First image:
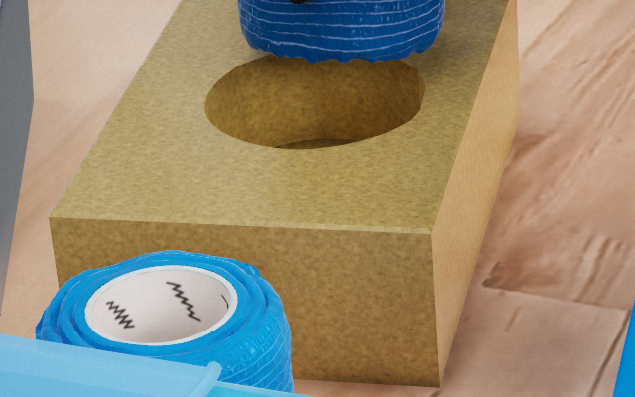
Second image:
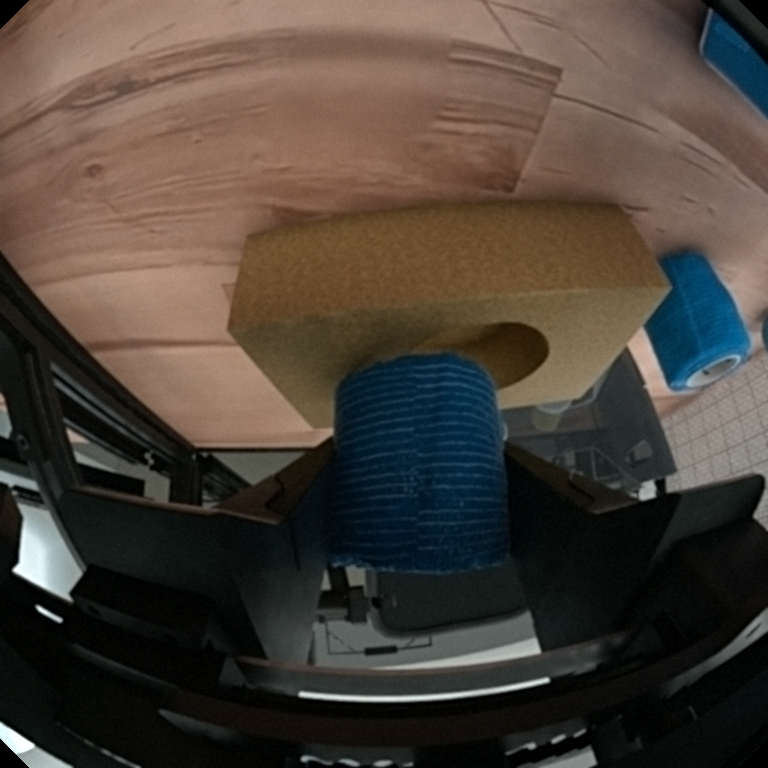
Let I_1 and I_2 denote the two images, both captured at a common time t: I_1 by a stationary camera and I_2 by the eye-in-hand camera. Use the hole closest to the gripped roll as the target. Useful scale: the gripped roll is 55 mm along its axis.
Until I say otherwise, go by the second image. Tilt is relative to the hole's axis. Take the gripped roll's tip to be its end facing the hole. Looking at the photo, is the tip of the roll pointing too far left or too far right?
It's pointing too far right.
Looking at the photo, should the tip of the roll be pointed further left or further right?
It should be pointed further left.
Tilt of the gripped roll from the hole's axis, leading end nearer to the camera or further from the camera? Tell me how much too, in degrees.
1° further
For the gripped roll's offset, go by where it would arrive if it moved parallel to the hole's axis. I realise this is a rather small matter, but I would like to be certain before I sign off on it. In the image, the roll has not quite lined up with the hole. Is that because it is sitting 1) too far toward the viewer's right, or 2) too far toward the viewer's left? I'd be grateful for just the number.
2
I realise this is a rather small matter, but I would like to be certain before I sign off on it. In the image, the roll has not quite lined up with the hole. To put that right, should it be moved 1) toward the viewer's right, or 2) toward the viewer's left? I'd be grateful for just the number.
1
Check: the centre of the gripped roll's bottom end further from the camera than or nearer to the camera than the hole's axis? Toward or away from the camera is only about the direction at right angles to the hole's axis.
Nearer
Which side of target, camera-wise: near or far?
Near.
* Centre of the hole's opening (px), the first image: (316, 95)
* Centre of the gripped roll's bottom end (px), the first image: (345, 32)
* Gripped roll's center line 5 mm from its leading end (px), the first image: (344, 12)
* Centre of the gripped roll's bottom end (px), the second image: (414, 386)
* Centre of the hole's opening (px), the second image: (475, 366)
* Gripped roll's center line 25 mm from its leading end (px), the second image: (416, 465)
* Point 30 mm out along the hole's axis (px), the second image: (491, 454)
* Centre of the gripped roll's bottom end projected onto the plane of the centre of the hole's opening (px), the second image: (412, 369)
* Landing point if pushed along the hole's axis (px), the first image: (347, 55)
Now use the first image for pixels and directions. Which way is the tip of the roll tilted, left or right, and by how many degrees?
Left, 2 degrees
